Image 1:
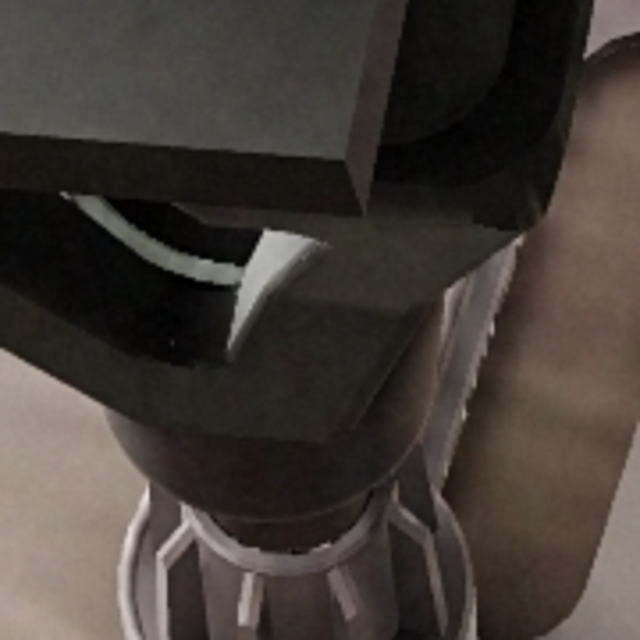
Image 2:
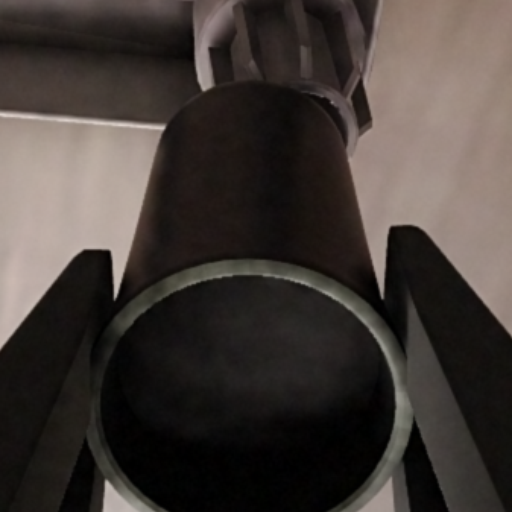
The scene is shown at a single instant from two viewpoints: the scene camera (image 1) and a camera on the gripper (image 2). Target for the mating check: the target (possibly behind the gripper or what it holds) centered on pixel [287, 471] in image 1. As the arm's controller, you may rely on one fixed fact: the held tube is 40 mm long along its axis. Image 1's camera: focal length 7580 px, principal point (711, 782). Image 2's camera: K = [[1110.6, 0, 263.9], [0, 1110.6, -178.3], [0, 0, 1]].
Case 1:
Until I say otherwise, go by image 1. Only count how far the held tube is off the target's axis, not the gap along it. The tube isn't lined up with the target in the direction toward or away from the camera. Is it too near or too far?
Too far
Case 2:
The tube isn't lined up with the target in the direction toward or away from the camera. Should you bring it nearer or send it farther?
Nearer
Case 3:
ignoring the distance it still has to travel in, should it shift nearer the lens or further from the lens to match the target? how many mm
nearer the lens, 6.1 mm
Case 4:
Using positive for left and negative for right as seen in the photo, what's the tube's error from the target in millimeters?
+1.0 mm
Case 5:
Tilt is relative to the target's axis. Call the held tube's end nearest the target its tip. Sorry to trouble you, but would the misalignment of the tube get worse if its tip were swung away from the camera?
No
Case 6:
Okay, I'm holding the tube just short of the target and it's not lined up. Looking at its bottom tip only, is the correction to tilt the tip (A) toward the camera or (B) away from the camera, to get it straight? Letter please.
B
